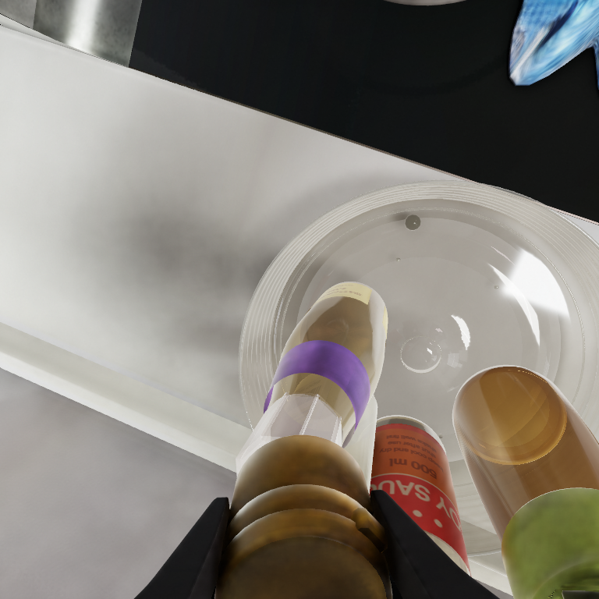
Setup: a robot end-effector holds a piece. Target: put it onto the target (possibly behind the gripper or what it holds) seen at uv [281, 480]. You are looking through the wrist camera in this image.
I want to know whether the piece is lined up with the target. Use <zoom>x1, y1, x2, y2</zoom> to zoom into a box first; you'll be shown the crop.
<zoom>160, 329, 430, 599</zoom>
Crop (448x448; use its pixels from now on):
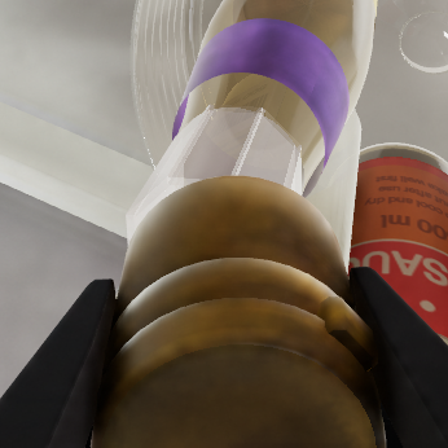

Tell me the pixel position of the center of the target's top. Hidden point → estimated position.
(202, 251)

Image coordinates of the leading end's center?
(233, 271)

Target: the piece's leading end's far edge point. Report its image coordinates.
(200, 360)

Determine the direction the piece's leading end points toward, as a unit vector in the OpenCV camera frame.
[-0.02, -0.22, 0.98]

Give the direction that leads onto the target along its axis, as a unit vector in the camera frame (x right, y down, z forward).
[0.21, -0.20, 0.96]

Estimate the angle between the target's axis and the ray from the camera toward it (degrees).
37°

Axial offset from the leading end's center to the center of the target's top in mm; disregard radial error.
7 mm

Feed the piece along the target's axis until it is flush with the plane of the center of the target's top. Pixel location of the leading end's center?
(243, 243)

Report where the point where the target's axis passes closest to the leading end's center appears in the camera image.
(190, 279)

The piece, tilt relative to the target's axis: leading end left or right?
Left

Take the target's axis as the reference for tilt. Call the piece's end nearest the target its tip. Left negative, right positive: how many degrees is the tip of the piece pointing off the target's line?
-13°

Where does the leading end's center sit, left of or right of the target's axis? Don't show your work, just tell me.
Right

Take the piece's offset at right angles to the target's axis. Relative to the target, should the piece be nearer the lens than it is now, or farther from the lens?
Farther

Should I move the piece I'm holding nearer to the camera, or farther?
I should move it farther.
